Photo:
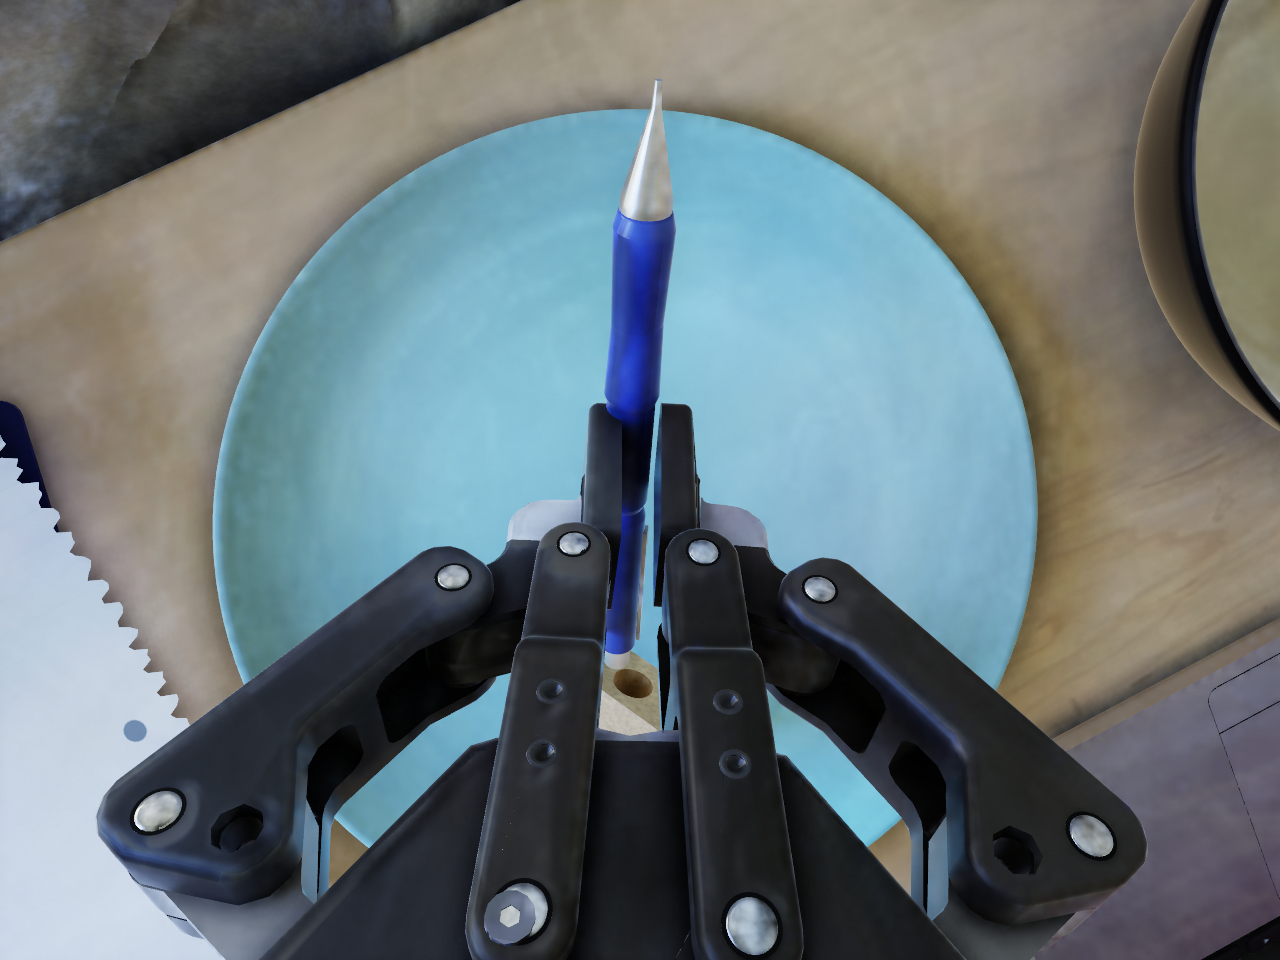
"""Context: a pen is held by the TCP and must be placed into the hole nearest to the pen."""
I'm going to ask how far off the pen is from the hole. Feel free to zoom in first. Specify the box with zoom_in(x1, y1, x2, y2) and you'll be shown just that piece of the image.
zoom_in(510, 580, 700, 770)
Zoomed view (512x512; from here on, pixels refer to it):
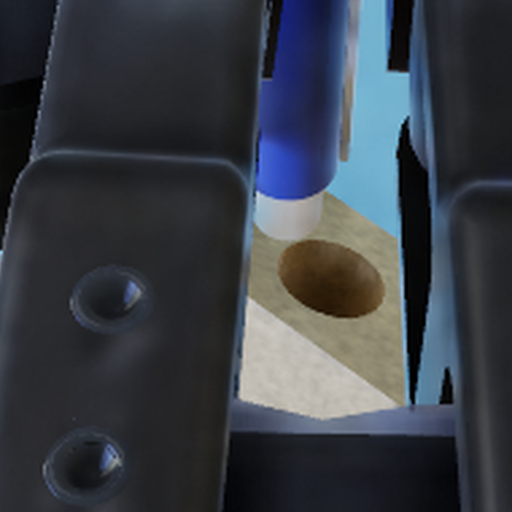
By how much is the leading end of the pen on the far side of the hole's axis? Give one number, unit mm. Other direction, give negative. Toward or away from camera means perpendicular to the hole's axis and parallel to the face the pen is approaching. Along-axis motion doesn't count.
-7.6
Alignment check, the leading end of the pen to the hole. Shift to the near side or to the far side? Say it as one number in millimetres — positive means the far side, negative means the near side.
7.6
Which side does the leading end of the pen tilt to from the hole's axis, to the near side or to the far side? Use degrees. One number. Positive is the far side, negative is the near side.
18
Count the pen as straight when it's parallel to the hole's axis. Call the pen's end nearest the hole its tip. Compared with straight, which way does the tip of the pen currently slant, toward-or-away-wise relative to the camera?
Away from the camera
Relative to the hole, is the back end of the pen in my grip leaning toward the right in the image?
No
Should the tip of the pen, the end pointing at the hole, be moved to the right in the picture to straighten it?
No
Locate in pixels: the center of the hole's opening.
(331, 278)
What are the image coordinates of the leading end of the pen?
(286, 216)
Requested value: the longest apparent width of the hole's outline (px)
112
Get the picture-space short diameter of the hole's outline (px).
71
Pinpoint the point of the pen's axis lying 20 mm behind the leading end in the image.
(294, 87)
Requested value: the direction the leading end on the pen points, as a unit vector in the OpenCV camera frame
[-0.06, 0.75, 0.66]
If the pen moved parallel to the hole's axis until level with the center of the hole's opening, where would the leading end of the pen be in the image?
(256, 300)
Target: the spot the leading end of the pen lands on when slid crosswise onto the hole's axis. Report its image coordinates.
(362, 196)
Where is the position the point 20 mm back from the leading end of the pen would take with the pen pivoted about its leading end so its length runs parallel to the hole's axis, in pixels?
(343, 57)
